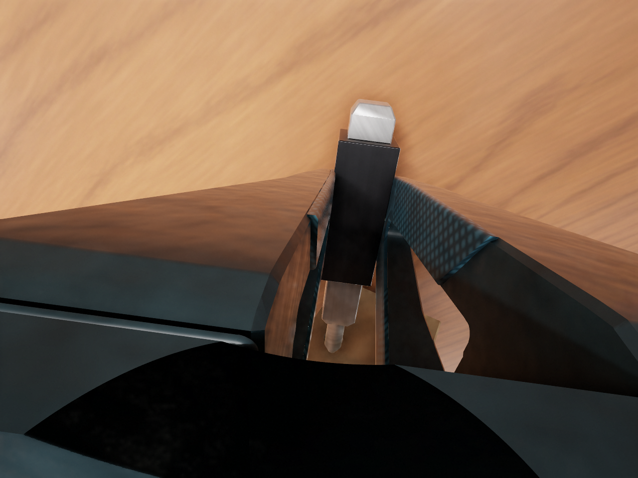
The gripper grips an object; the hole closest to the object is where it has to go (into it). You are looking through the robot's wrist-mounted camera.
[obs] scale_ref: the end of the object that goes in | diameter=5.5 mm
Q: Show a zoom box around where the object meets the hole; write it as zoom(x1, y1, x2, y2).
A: zoom(250, 260, 400, 410)
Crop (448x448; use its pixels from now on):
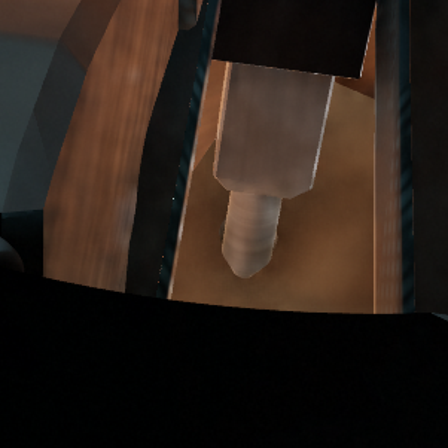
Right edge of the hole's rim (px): (277, 241)
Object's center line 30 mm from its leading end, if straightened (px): (278, 88)

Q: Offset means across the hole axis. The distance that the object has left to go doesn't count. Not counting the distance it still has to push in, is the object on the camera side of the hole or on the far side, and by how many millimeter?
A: On the camera side, 6.4 mm.

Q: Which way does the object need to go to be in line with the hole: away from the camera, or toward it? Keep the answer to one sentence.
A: It needs to go away from the camera.
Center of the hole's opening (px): (248, 234)
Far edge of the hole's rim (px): (252, 211)
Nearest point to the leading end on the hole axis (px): (250, 224)
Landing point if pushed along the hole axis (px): (241, 282)
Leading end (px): (243, 271)
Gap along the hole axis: 2.1 mm
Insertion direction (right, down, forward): [-0.09, 0.77, 0.64]
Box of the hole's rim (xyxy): [219, 210, 277, 260]

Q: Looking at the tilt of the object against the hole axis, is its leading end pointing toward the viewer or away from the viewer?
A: Toward
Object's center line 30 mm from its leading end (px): (281, 47)
